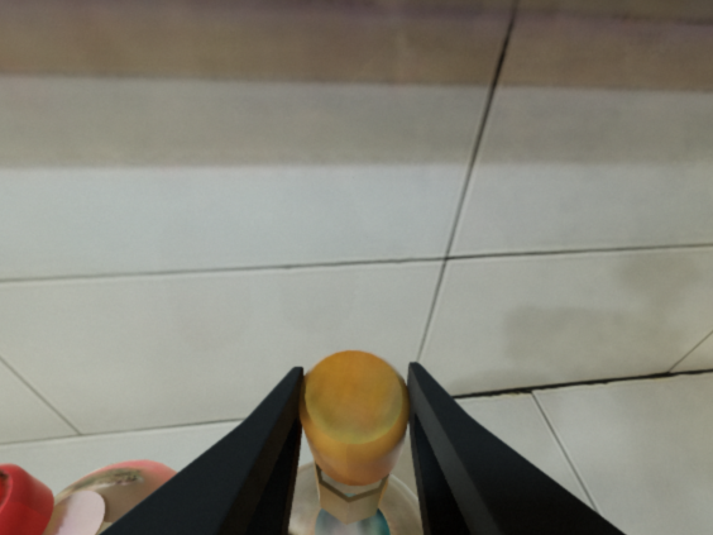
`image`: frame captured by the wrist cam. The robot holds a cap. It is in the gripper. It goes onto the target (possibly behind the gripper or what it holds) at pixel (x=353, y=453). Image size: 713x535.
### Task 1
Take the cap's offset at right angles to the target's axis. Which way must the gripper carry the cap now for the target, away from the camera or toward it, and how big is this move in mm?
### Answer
Toward the camera, 6.3 mm.

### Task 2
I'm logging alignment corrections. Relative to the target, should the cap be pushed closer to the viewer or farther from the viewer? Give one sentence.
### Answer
It should be pushed closer to the viewer.

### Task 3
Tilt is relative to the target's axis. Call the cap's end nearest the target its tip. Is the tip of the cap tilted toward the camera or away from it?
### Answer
away
